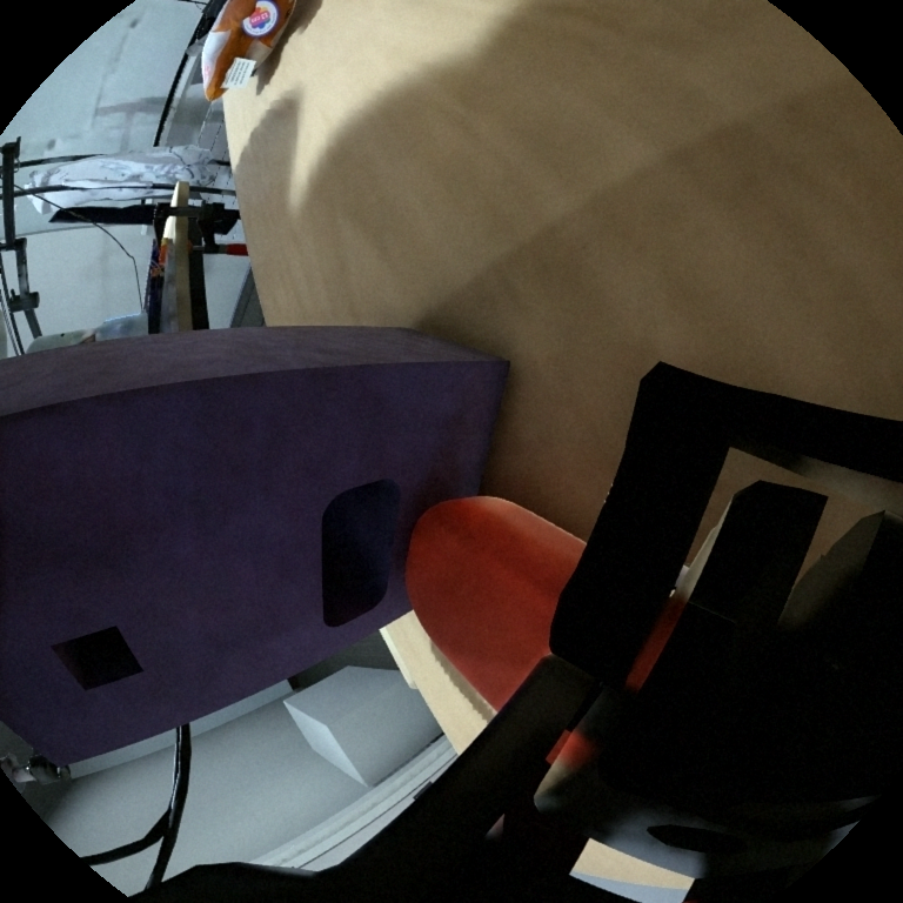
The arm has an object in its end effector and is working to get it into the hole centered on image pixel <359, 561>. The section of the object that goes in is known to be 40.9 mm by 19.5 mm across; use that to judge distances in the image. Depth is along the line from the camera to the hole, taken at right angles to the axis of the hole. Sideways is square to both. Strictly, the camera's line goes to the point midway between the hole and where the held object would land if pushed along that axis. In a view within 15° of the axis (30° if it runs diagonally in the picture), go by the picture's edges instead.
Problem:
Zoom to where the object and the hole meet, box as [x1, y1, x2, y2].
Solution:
[240, 380, 580, 720]
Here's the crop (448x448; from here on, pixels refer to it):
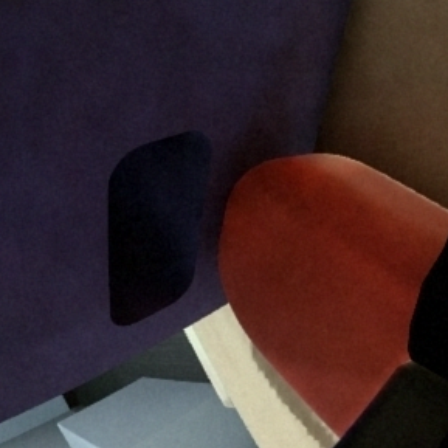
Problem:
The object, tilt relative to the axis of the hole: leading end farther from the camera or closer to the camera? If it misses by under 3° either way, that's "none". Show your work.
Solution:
If it were straight, the object would be seen about 61° from end-on
It's seen about 50° from end-on
Its rear end leans 61 - 50 = 11° closer to the camera, so its leading end points farther from the camera
Answer: farther
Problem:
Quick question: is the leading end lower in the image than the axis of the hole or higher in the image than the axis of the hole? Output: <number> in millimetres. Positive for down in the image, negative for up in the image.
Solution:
-15.4
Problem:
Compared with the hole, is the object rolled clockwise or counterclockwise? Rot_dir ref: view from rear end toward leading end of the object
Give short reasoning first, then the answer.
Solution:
Across its leading end, its midline runs from (244, 254) to (264, 168)
Matched to the hole, that would run from (248, 253) to (259, 169)
So it's rolled about 6° clockwise
Answer: clockwise
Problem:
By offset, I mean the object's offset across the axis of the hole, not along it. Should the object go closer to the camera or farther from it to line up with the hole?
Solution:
Closer
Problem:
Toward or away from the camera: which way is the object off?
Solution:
Away from the camera
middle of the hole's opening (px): (157, 239)
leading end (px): (253, 213)
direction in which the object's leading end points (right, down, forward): [-0.60, -0.36, 0.71]
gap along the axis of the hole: 2.7 mm
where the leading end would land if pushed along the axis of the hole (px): (244, 206)
